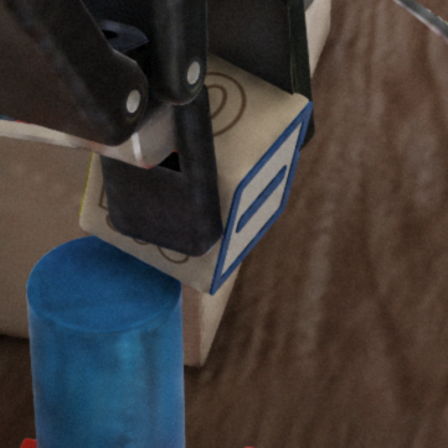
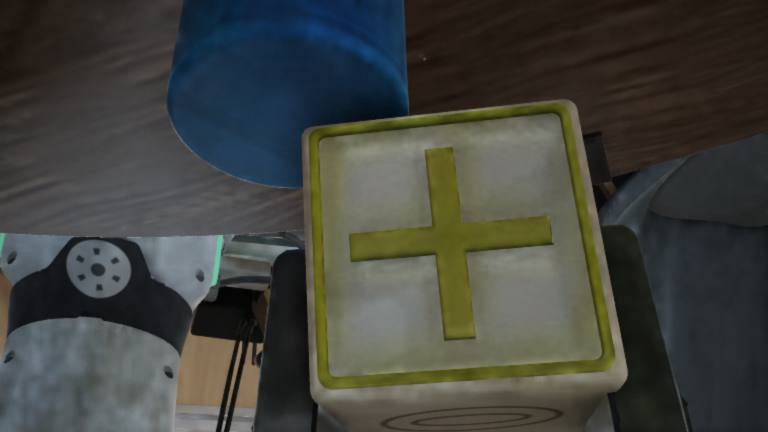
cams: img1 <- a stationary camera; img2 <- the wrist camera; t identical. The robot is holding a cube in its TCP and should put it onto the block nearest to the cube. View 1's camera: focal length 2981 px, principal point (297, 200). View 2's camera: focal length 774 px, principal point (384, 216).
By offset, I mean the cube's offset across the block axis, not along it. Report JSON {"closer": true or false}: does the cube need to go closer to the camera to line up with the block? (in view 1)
{"closer": true}
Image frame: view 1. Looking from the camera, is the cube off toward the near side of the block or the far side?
Far side
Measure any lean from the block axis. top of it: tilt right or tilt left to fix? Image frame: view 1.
left
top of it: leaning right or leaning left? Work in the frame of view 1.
right
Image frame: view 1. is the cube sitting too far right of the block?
yes
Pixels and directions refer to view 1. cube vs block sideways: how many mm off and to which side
15.1 mm, right
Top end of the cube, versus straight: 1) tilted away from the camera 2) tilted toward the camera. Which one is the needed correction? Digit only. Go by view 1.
1
